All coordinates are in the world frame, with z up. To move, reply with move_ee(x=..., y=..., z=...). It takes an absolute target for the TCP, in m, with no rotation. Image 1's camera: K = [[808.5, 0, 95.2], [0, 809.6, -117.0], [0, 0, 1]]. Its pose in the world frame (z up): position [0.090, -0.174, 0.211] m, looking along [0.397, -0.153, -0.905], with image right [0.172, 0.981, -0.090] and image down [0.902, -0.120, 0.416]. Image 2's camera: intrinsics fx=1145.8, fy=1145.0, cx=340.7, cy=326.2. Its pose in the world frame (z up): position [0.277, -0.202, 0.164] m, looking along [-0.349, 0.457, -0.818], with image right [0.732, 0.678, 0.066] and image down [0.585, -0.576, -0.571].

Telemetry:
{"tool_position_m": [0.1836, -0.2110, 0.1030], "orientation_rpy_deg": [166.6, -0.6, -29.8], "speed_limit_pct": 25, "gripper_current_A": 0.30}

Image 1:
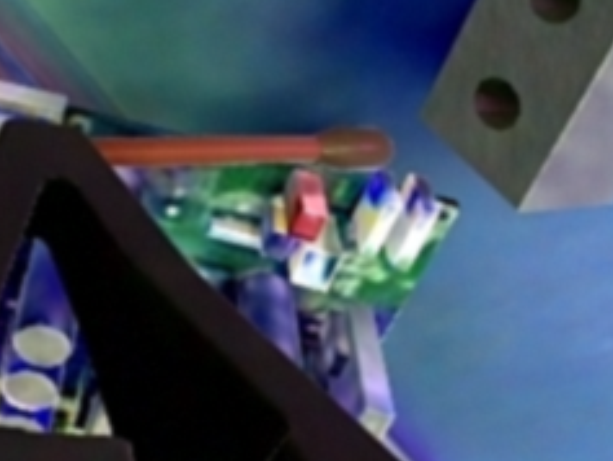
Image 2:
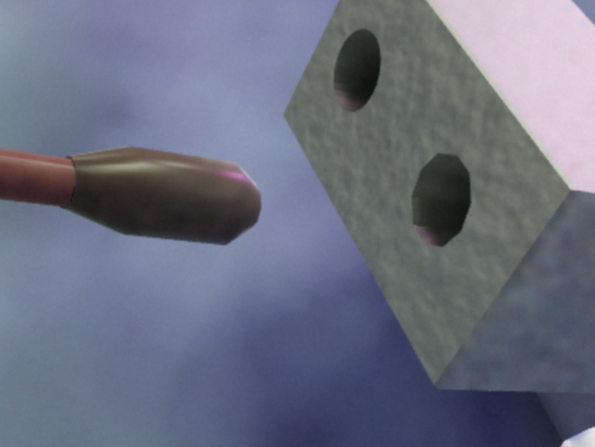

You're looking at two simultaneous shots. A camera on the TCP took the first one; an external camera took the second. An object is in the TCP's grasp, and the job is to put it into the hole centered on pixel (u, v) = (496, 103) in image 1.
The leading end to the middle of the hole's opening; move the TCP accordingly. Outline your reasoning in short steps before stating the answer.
Now at [0.1836, -0.2110, 0.1030]
Move by [0.0053, 0.0287, -0.0173]
x: 0.1836 + 0.0053 = 0.1889
y: -0.2110 + 0.0287 = -0.1823
z: 0.1030 - 0.0173 = 0.0857
So: move_ee(x=0.1889, y=-0.1823, z=0.0857)
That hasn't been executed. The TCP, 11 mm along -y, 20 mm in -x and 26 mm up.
move_ee(x=0.1636, y=-0.2220, z=0.1290)
